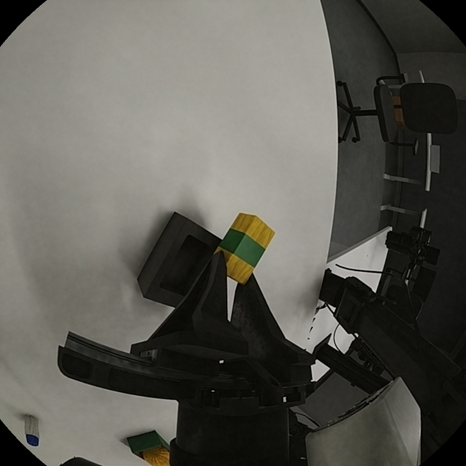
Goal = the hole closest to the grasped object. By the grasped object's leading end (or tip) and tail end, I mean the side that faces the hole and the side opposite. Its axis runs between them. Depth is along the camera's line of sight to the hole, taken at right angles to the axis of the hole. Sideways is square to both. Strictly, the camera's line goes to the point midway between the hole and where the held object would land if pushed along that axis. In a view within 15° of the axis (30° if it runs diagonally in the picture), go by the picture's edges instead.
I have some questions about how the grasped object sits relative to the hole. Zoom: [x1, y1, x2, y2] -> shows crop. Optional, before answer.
[110, 130, 300, 320]
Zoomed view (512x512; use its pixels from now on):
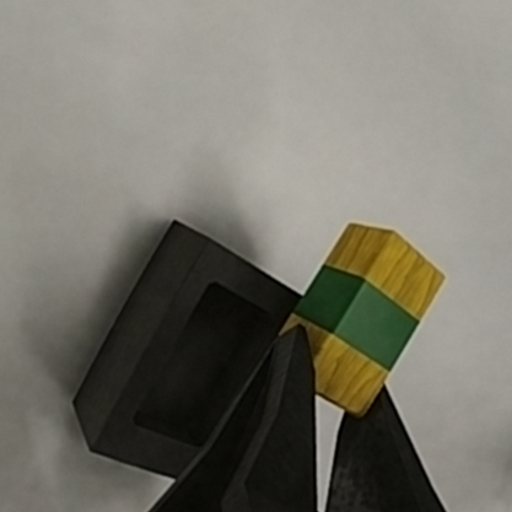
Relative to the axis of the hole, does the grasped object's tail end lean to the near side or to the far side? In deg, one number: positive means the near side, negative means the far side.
6
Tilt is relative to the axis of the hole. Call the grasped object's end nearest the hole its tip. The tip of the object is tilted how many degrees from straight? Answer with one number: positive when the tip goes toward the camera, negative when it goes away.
-6°
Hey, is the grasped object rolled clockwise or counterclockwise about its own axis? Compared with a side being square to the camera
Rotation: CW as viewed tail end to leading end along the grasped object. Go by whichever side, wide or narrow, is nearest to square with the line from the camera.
Clockwise
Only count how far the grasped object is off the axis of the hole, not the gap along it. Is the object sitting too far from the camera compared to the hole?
Yes
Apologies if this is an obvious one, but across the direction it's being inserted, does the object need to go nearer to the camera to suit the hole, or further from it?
nearer
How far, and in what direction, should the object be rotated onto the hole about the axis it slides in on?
3 degrees counterclockwise
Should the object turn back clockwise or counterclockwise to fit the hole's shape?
counterclockwise
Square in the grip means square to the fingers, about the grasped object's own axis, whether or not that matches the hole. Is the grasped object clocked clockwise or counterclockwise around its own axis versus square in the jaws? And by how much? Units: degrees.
0 degrees
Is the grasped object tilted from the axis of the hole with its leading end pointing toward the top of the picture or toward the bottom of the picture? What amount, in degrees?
1 degree down
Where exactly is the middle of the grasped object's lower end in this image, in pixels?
[335, 308]
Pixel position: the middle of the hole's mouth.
[205, 369]
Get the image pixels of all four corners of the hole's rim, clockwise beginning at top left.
[211, 279], [279, 317], [202, 449], [130, 422]
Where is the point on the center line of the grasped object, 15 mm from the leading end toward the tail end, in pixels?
[364, 321]
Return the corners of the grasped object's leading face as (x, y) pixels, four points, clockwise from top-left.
[348, 218], [402, 264], [324, 393], [261, 357]
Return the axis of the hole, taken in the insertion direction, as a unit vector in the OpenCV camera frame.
[-0.55, -0.25, 0.80]
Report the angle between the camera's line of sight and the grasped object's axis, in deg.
34
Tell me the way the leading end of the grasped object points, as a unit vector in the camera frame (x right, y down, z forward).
[-0.50, -0.18, 0.85]
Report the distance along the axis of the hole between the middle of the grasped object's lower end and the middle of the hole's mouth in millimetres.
11.1 mm
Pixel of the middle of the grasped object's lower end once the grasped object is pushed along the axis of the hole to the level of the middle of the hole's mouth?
[315, 298]
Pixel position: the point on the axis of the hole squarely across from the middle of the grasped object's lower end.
[220, 385]
